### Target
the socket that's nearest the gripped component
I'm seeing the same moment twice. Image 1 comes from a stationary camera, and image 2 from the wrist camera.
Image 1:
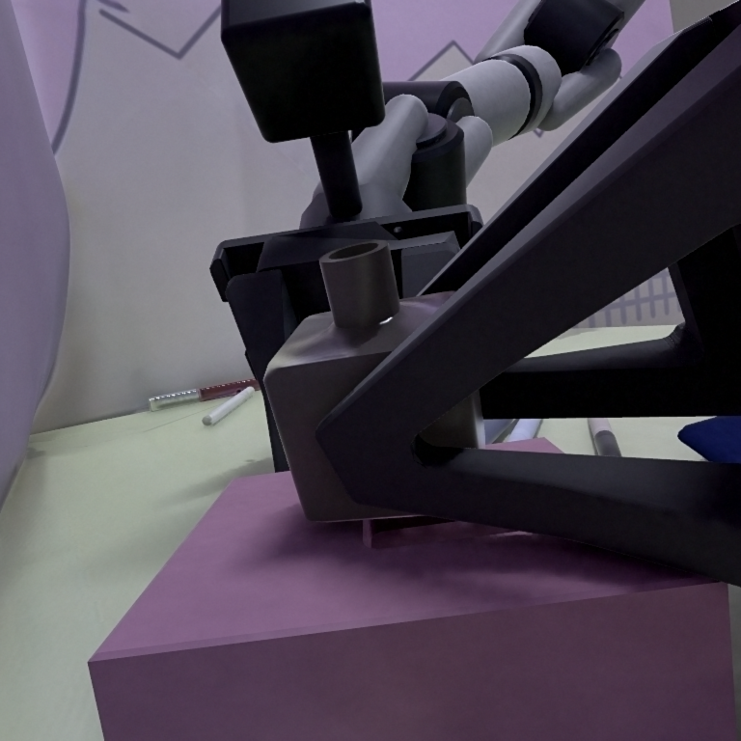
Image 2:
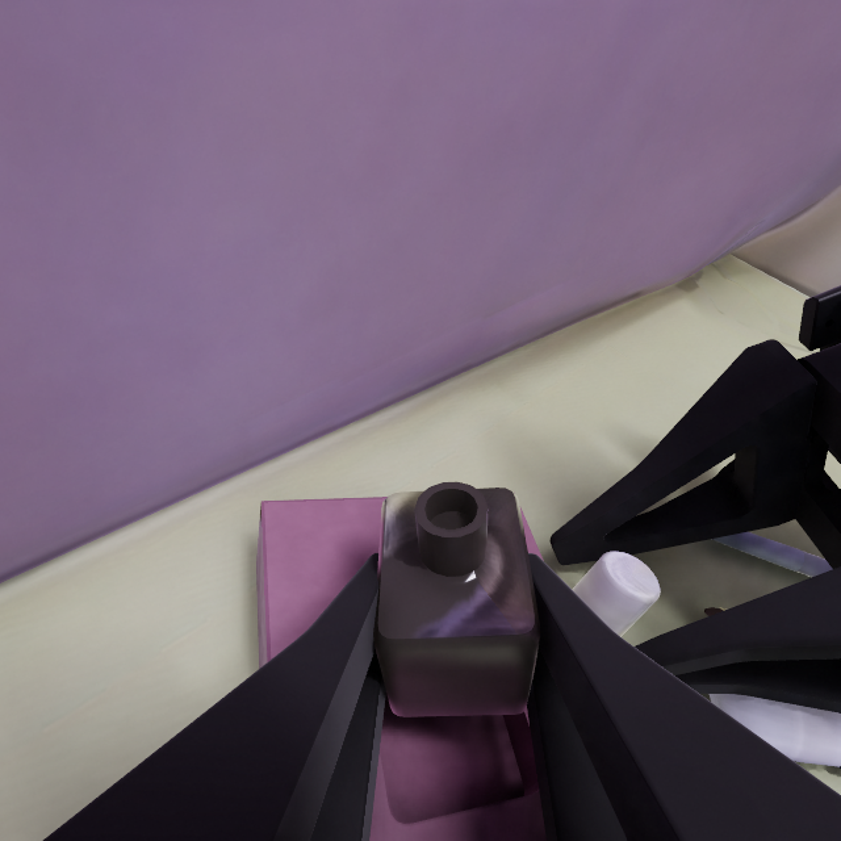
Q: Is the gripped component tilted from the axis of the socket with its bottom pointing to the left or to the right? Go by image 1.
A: Right

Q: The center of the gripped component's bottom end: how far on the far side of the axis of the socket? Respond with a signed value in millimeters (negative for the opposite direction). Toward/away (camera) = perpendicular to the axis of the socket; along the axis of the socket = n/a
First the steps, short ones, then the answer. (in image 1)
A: Image 1: bottom at (401, 477), socket at (461, 500)
Image 2: bottom at (455, 638), socket at (449, 701)
Let g be the gap along the axis, d the offset away from image 1's camera, and s the offset to the right in image 1
s ≈ -10.5 mm
In image 1 it looks 5.2 mm out along the axis: 0.93 g + 0.36 d + 0.02 s = 5.2
In image 2 it looks -6.0 mm across the axis (right is positive): 0.69 d + 0.73 s = -6.0
Solving: g = 4.9 mm, d = 2.4 mm
Answer: 2.4

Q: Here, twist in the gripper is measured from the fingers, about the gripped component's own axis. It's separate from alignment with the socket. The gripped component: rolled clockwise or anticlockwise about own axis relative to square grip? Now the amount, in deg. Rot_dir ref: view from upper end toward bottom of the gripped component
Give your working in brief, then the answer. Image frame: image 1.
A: Across its bottom, its midline runs from (322, 484) to (487, 470)
Square in the fingers, that would run from (323, 483) to (487, 471)
So it's rolled about 1° anticlockwise
Answer: Anticlockwise, 1°

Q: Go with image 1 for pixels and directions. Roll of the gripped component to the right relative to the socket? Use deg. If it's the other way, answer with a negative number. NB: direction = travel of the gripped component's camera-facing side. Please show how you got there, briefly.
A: Across its bottom, its midline runs from (322, 484) to (487, 470)
Matched to the socket, that would run from (319, 495) to (484, 458)
So it's rolled about 14° to the left
Answer: -14

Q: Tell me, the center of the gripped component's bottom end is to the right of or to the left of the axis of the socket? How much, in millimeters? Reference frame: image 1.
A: Left, 10.5 mm

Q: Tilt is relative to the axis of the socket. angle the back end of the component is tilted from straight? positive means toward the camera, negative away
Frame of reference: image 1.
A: +15°

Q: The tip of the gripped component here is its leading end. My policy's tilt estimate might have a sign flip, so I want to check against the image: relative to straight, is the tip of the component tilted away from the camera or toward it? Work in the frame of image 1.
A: The tip is tilted away from the camera.
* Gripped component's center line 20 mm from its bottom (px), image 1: (377, 382)
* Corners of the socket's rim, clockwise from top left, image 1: (364, 485), (535, 463), (595, 521), (361, 551)
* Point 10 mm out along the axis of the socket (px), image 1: (455, 448)
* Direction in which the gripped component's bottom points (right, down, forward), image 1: [0.23, 0.90, 0.36]
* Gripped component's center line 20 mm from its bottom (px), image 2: (456, 583)
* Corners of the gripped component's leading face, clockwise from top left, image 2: (395, 573), (509, 571), (530, 718), (389, 720)
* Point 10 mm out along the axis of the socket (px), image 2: (463, 681)
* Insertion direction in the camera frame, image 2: [-0.24, 0.71, 0.66]
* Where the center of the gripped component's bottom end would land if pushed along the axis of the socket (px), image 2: (449, 648)
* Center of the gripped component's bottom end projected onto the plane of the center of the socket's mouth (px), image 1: (404, 502)

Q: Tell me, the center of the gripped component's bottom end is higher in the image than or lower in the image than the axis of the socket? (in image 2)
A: Higher

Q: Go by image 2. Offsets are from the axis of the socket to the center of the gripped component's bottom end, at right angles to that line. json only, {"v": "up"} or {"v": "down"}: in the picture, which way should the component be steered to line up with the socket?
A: {"v": "down"}

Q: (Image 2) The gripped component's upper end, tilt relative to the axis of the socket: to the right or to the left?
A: Left

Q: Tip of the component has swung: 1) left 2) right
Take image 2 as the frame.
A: 2
